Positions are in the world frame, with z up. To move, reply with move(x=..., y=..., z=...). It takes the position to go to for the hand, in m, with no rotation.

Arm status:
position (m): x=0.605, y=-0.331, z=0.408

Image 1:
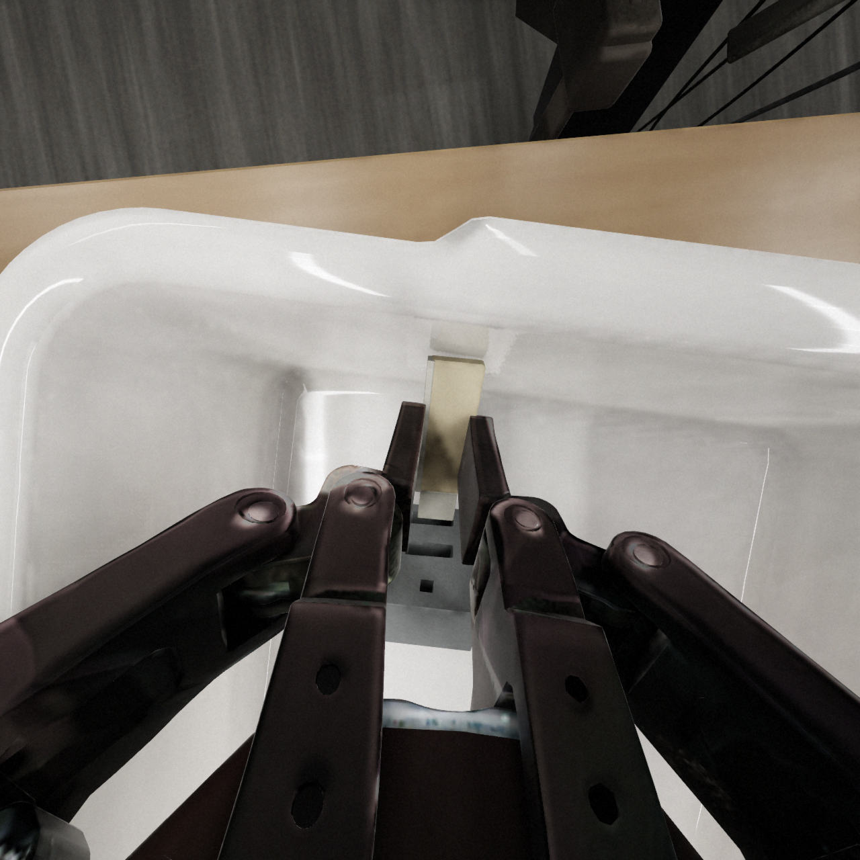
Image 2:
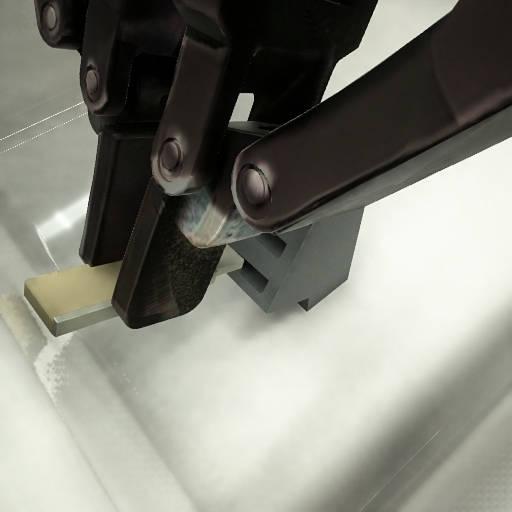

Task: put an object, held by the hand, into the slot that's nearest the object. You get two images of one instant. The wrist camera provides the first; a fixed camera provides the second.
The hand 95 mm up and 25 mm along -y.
move(x=0.605, y=-0.356, z=0.503)
